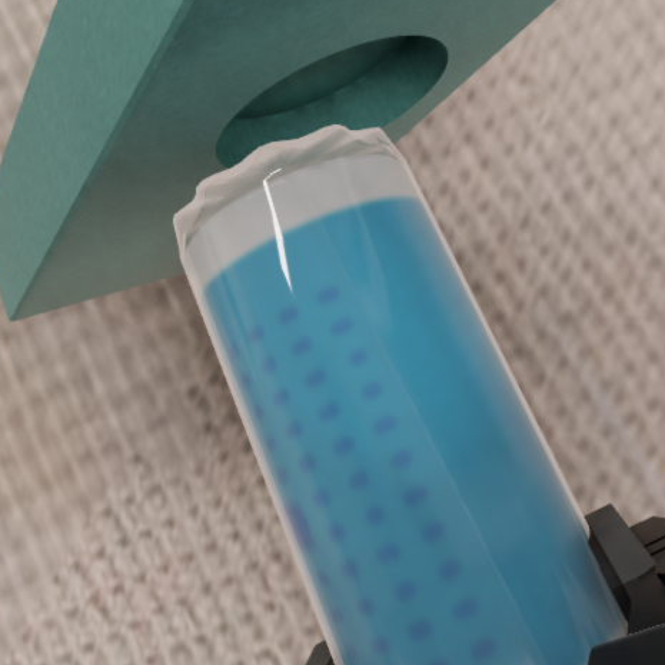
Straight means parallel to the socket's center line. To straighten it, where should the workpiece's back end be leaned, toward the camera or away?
It should be leaned away from the camera.
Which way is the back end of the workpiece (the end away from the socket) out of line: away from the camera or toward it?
Toward it
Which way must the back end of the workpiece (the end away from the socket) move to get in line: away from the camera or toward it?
Away from the camera
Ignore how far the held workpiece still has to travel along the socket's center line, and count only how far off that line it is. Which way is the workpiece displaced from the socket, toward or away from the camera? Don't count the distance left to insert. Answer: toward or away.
away
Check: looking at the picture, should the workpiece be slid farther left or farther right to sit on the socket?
Farther right
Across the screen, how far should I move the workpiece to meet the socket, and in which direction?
14.7 mm to the right
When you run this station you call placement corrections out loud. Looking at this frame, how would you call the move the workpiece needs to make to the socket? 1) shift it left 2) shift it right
2
